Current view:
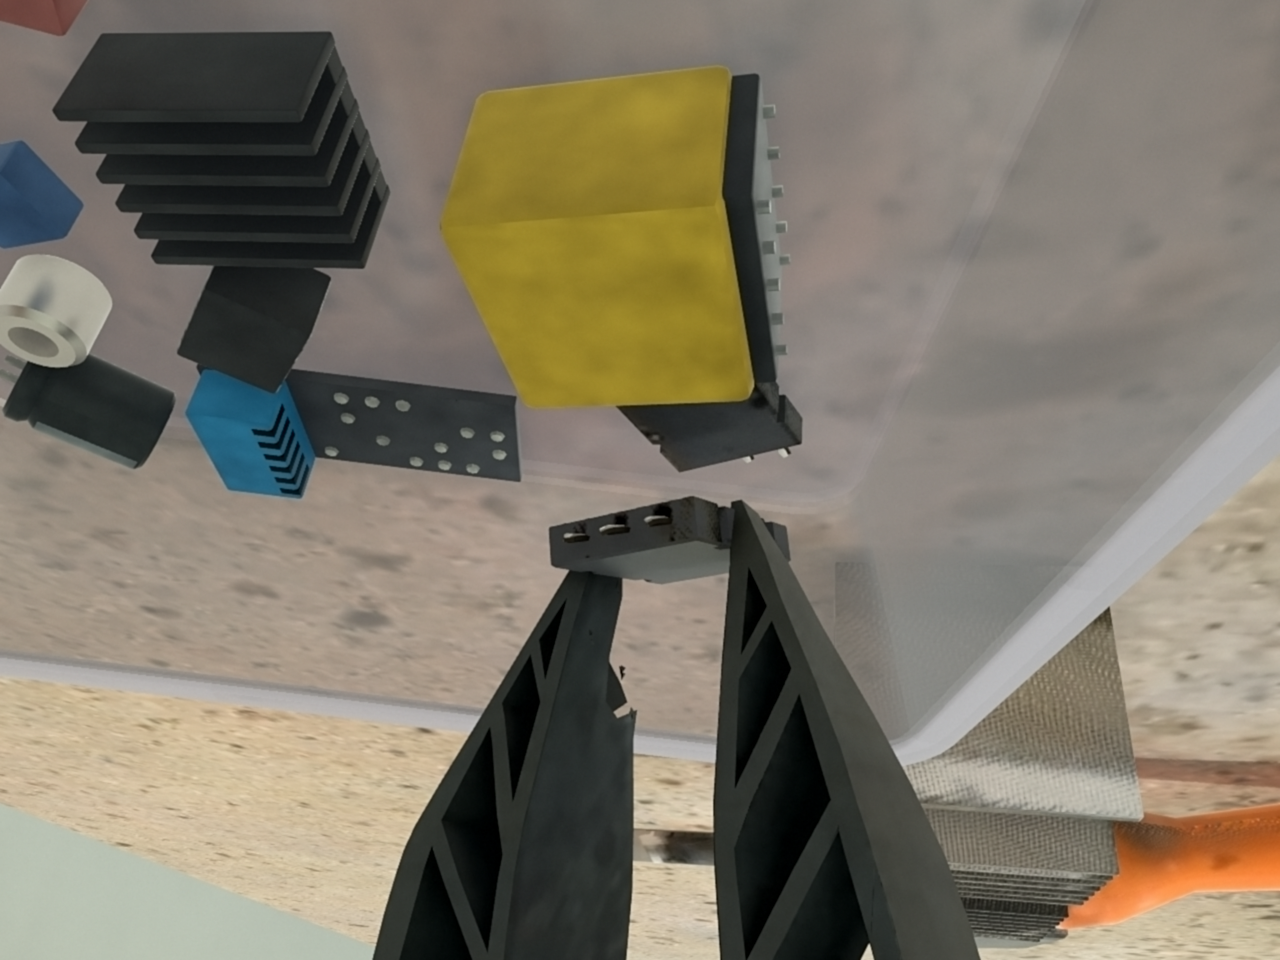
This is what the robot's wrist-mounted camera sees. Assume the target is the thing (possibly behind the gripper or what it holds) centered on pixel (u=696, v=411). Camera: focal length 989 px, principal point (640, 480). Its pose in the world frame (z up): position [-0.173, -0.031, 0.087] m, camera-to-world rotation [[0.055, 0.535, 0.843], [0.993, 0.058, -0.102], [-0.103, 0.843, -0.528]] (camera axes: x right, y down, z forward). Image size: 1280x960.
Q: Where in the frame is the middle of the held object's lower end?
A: (673, 525)

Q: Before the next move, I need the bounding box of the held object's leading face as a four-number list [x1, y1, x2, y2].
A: [548, 494, 786, 549]

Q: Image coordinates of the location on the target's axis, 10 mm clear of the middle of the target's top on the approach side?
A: (690, 473)

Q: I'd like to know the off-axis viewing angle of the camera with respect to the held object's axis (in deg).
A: 79

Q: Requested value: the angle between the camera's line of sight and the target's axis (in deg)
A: 54

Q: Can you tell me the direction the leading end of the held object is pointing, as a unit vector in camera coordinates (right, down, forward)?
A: [-0.08, -0.97, 0.24]

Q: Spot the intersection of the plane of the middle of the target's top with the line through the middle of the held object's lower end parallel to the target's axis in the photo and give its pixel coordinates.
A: (684, 407)

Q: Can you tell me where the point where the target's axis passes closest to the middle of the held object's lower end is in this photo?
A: (685, 529)

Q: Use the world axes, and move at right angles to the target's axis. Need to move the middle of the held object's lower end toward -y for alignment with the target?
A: no

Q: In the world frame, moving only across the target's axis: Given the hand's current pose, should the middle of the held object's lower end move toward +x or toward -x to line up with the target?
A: +x

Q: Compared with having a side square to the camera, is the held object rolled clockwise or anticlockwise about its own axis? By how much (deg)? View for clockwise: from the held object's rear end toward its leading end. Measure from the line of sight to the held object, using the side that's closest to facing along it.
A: 28° anticlockwise

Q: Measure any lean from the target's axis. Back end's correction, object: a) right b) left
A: b

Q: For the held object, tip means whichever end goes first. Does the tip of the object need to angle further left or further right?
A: Further right

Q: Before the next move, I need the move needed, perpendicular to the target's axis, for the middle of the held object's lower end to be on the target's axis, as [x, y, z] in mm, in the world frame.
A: [0.7, 1.5, 0.0]

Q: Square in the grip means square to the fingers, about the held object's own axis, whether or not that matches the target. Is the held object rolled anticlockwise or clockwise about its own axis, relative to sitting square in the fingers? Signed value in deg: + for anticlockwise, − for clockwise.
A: 0

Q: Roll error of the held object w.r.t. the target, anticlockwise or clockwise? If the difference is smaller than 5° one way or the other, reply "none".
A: none

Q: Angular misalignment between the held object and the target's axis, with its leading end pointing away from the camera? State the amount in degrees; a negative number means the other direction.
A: -18
